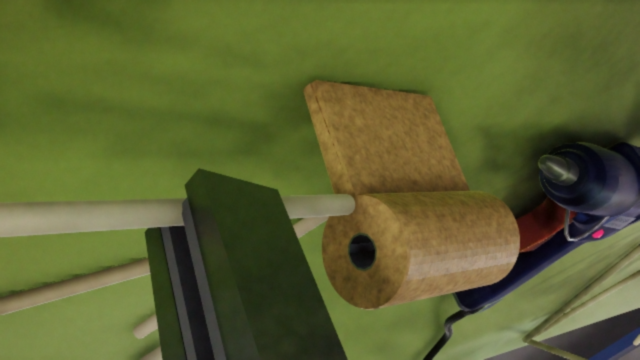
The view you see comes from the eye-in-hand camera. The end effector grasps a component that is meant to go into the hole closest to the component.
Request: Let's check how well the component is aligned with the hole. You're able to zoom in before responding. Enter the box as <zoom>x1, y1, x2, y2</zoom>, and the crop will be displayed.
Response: <zoom>230, 90, 450, 310</zoom>
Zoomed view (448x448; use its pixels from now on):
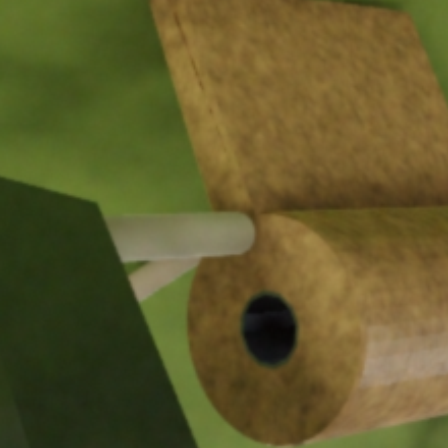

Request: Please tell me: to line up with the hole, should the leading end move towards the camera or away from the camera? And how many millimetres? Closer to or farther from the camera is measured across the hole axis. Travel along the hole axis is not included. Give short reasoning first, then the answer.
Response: Leading end at [241, 232], hole at [268, 329]
Gap along the axis ≈ 1.7 mm
Pushed straight in, it lands at [252, 232]
Its miss has a component of 7.9 px away from the camera
Scale that way ≈ 7.41 px/mm
Offset = 7.9 / 7.41 = 1.1 mm
Answer: Towards, 1.1 mm

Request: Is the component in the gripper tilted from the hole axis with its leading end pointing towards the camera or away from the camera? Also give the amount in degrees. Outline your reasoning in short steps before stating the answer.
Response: If it were straight, the component would be seen about 43° from end-on
It's seen about 36° from end-on
Its back end leans 43 - 36 = 7° towards the camera, so its leading end points away from the camera
Answer: Away, 7°

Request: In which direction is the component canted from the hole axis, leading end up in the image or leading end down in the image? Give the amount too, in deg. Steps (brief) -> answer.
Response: Leading end at [241, 232]
10 mm back along its center line: [178, 235]
If it were straight, that would be at [170, 236]
The difference has a component of 0.6 px down in the image
At about 10.54 px/mm, that's 0.6 / 10.54 = 0.1 mm
Its back end leans asin(0.1 / 10) = 1° that way, so its leading end points up in the image
Answer: Up, 1°

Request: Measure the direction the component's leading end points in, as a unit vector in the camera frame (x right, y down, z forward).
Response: [0.62, 0.00, 0.78]
